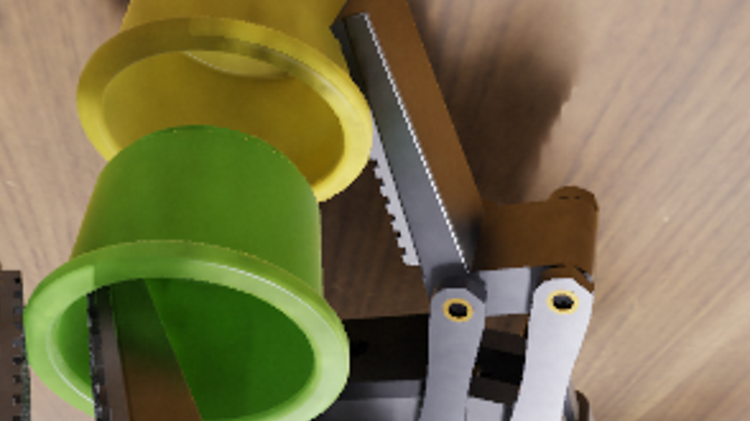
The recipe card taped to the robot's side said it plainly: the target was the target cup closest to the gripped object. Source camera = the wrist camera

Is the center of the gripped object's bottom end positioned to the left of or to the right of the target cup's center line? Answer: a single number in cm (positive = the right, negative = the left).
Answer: -0.03
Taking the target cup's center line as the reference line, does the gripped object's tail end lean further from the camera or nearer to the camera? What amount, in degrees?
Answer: 11 degrees nearer
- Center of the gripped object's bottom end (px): [208, 200]
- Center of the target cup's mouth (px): [221, 135]
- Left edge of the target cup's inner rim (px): [99, 112]
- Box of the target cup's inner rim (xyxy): [101, 51, 344, 201]
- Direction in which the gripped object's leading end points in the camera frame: [0.07, -0.75, 0.66]
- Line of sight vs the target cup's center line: 54 degrees
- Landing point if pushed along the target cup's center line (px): [220, 136]
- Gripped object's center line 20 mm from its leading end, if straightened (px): [190, 301]
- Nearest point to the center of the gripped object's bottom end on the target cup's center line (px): [210, 199]
